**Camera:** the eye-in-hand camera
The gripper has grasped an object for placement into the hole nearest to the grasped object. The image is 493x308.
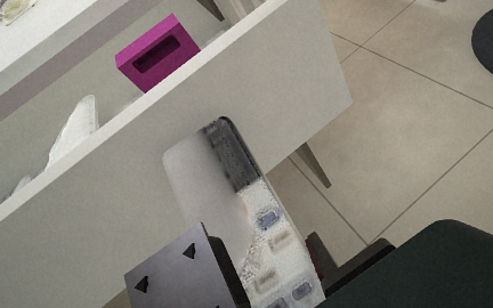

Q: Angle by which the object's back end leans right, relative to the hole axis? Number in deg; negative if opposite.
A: 1
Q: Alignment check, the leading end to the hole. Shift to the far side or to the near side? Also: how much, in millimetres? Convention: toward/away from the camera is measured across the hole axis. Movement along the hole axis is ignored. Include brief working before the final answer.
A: Leading end at (196, 136), hole at (156, 54)
Gap along the axis ≈ 155.2 mm
Pushed straight in, it lands at (155, 46)
Its miss has a component of 7.8 px to the near side
Scale that way ≈ 0.82 px/mm
Offset = 7.8 / 0.82 = 9.5 mm
=> 9.5 mm to the far side
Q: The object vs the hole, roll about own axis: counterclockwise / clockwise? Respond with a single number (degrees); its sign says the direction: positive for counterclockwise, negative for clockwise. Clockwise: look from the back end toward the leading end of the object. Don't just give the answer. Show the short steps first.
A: Across its leading end, its midline runs from (167, 154) to (225, 117)
Matched to the hole, that would run from (168, 154) to (224, 117)
So it's rolled about 2° clockwise
=> -2
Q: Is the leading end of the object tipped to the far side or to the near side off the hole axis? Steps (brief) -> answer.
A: If it were straight, the object would be seen about 44° from end-on
It's seen about 62° from end-on
Its back end leans 62 - 44 = 18° to the far side, so its leading end points to the near side
=> near side
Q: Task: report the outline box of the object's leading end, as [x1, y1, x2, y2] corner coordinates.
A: [161, 113, 228, 157]
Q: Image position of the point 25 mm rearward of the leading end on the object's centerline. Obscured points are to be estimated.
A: (211, 166)
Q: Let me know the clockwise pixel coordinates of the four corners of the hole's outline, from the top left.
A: (130, 63), (171, 33), (181, 45), (142, 74)
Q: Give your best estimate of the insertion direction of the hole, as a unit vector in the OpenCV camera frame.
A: [-0.41, -0.49, 0.77]
